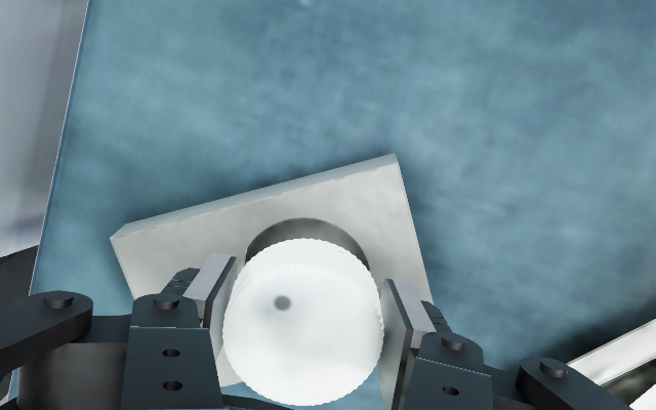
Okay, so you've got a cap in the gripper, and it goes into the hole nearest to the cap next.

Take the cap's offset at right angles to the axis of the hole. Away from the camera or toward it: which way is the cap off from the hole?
toward

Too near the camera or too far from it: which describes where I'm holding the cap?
Too near the camera.

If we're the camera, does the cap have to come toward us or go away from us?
away from us

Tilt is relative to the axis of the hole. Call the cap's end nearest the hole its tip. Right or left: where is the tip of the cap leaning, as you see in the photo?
left

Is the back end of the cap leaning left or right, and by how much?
Right, 3°

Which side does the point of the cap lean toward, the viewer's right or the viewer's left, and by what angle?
The viewer's left, 3°

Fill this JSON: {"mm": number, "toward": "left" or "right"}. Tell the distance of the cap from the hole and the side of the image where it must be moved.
{"mm": 1.4, "toward": "left"}
